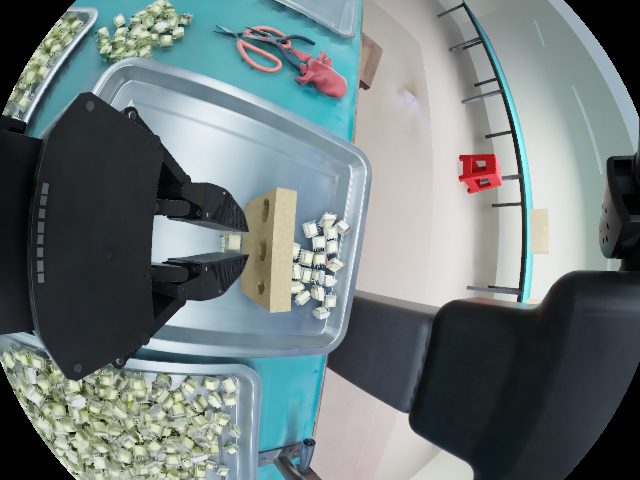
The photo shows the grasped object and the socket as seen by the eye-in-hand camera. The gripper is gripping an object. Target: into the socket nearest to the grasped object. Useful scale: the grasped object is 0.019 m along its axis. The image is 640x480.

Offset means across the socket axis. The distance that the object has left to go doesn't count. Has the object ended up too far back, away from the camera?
Yes
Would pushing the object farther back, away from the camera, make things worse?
Yes
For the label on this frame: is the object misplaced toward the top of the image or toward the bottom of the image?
Top
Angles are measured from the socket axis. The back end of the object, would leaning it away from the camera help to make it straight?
Yes
